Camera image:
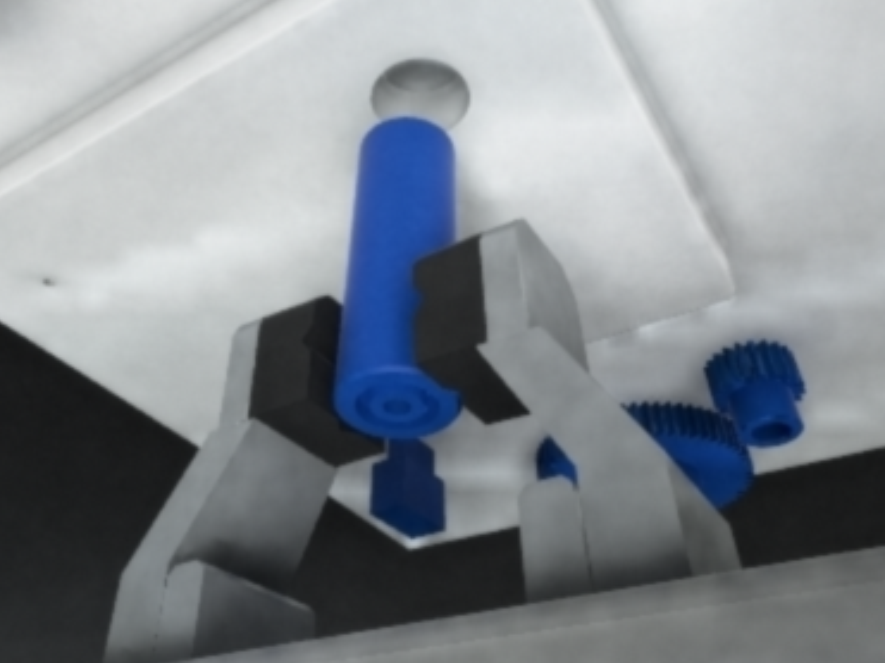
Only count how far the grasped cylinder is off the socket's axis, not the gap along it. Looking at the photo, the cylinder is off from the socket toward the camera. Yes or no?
No

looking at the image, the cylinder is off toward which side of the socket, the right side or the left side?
the left side

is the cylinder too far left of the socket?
yes

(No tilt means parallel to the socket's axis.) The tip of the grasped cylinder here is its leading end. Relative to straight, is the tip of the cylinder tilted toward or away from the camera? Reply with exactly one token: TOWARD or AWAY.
AWAY
